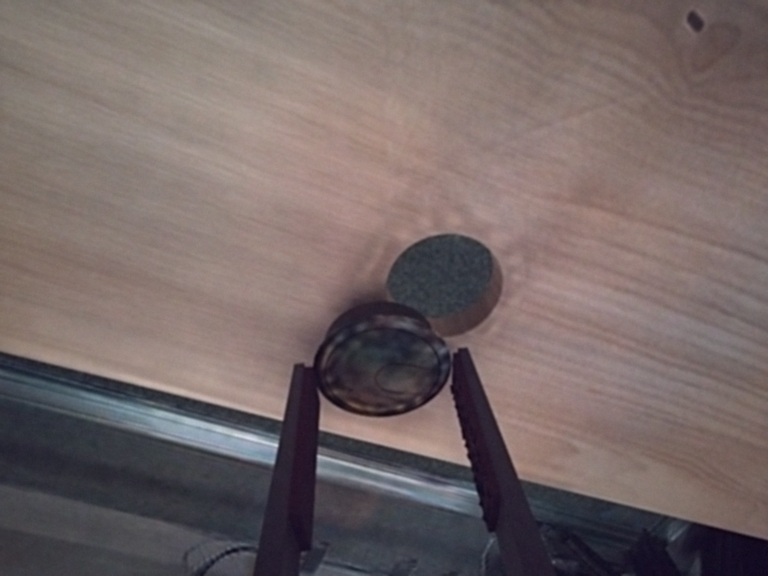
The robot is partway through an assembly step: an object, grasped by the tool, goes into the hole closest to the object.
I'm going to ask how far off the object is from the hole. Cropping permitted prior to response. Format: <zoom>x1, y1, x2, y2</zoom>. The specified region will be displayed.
<zoom>90, 130, 530, 570</zoom>
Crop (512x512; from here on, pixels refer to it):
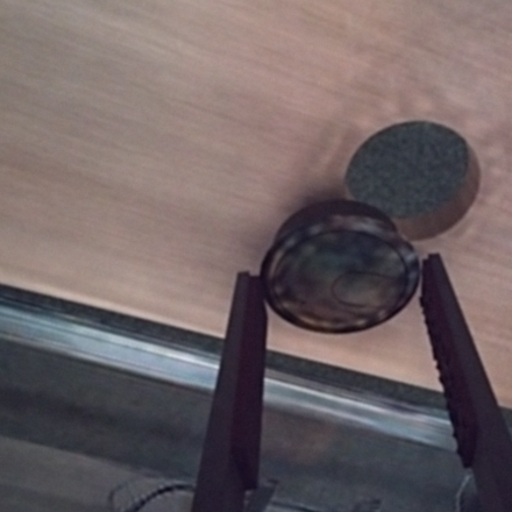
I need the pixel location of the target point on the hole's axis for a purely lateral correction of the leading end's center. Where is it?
[417, 200]
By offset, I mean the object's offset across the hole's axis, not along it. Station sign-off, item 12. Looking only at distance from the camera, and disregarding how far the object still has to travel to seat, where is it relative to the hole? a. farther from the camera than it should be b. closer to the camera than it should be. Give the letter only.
a
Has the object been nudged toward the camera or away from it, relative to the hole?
Away from it
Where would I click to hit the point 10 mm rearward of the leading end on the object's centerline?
[339, 272]
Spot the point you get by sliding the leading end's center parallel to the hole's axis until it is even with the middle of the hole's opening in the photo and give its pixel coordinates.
[336, 234]
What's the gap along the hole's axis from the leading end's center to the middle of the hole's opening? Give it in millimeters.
10.1 mm
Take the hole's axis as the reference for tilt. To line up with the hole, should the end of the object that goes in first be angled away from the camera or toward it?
away
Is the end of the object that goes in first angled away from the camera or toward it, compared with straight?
toward
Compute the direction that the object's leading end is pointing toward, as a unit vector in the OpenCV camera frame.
[-0.06, -0.56, 0.82]
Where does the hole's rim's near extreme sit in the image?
[403, 122]
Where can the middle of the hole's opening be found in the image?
[412, 185]
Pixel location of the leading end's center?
[337, 251]
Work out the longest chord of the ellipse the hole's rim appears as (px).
137
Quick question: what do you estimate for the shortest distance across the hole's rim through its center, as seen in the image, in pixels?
117
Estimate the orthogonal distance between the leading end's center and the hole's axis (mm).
31.1
